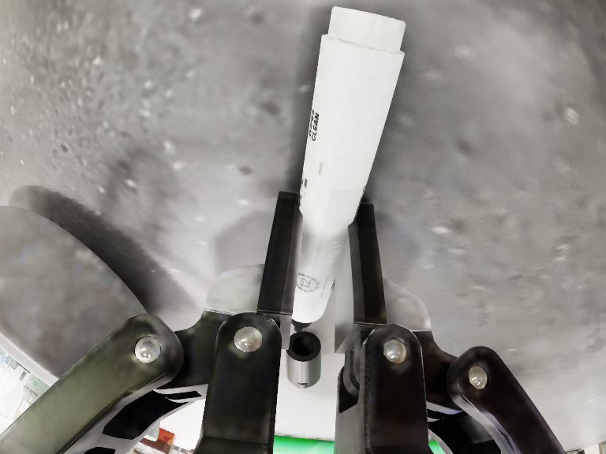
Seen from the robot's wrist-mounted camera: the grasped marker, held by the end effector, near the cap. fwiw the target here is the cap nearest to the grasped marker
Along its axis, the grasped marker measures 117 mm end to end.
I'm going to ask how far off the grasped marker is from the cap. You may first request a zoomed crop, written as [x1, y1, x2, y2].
[230, 270, 330, 370]
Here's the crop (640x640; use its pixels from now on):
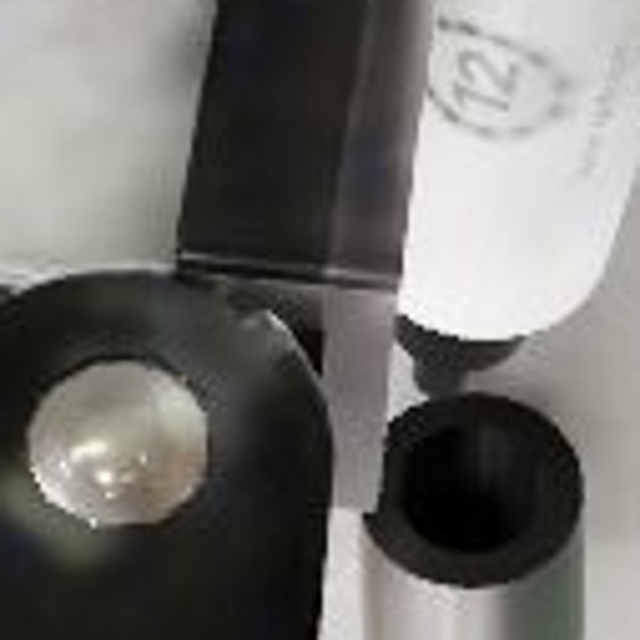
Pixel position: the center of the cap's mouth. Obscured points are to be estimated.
(470,488)
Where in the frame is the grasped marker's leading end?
(437,387)
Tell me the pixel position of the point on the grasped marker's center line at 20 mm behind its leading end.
(476,230)
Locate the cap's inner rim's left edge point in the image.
(394,490)
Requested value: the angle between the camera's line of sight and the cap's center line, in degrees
28°
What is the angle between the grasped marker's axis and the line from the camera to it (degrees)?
29°
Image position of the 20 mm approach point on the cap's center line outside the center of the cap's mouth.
(467,338)
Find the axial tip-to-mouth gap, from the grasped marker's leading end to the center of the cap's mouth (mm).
10 mm
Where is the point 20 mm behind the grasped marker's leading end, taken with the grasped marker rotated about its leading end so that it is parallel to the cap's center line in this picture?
(430,213)
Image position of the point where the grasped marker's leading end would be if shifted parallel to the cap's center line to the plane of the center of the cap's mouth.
(440,460)
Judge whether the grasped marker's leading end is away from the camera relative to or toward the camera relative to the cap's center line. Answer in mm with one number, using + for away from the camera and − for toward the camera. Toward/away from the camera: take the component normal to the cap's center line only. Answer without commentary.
2
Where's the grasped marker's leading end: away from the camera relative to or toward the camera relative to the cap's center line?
away
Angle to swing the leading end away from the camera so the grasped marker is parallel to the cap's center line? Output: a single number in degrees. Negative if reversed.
-3
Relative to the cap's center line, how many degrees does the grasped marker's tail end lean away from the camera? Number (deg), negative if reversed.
-3
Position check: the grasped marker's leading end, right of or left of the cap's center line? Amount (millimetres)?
left, 2 mm
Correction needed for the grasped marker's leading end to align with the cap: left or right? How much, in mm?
right, 2 mm
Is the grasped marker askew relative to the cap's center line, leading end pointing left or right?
left
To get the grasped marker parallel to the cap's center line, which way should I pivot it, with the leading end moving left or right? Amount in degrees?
right, 8°
